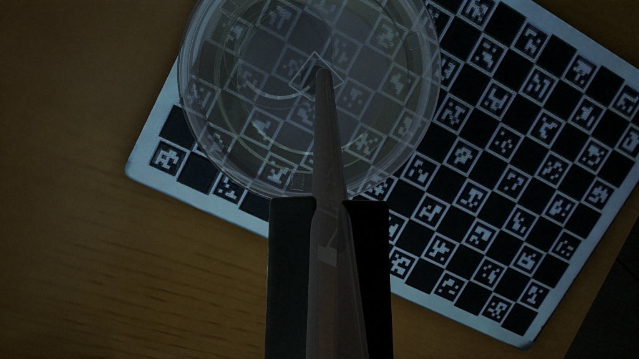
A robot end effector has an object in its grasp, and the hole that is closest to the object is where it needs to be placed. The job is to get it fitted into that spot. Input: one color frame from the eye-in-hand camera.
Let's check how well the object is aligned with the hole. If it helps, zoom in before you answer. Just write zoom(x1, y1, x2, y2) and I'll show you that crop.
zoom(270, 20, 370, 120)
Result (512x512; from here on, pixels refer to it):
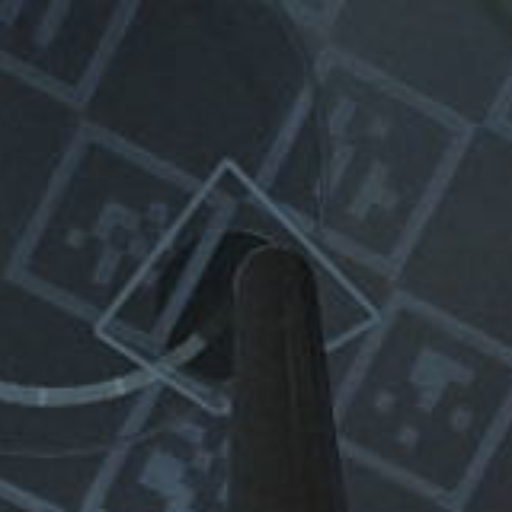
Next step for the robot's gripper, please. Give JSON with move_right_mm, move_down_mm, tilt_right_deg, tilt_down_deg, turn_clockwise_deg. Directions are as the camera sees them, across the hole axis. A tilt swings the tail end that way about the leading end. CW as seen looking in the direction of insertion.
{"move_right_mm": -1.9, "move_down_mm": 0.7, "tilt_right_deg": 9, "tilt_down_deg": -1, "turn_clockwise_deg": 0}
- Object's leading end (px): [275, 285]
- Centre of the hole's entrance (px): [245, 291]
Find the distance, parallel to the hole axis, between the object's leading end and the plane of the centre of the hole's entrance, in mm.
Can't tell exactly when looking along the axis: roughly 0 to 23 mm. A look from the side would settle it.
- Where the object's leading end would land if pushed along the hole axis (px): [270, 281]
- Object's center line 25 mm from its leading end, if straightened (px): [335, 334]
